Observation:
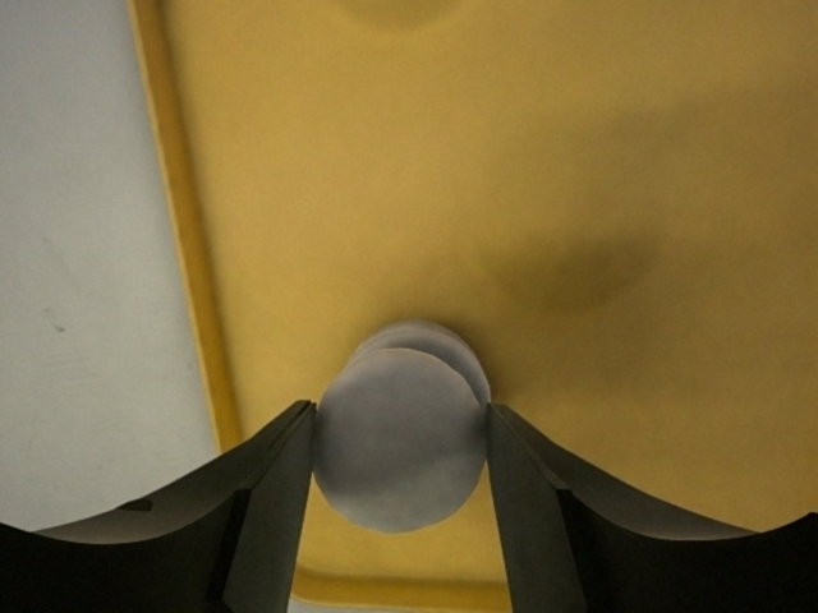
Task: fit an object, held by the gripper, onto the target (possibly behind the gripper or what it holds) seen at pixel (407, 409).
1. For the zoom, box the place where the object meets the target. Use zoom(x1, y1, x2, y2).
zoom(220, 230, 580, 590)
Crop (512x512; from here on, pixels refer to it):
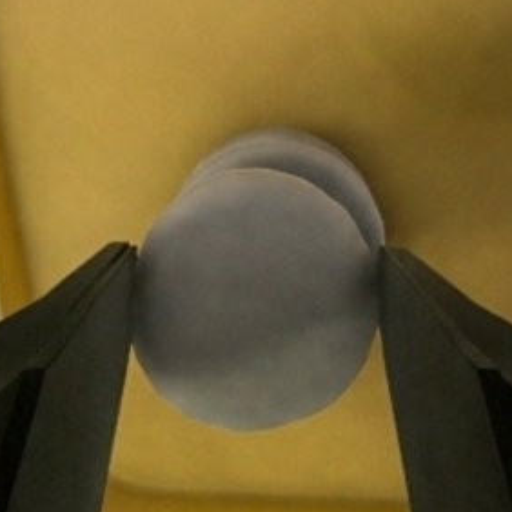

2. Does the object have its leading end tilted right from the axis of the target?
No

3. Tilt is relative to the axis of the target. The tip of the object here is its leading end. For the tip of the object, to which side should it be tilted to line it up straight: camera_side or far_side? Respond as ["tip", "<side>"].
["tip", "camera_side"]

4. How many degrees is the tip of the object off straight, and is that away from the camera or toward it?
16°, away from the camera
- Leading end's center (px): (253, 294)
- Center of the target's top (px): (267, 255)
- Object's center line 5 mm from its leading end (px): (254, 301)
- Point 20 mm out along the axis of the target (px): (252, 296)
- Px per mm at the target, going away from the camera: 3.7
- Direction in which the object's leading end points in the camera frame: [-0.06, -0.03, 1.00]
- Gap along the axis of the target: 20 mm
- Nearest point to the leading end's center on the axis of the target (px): (252, 296)
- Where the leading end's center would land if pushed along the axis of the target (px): (267, 254)
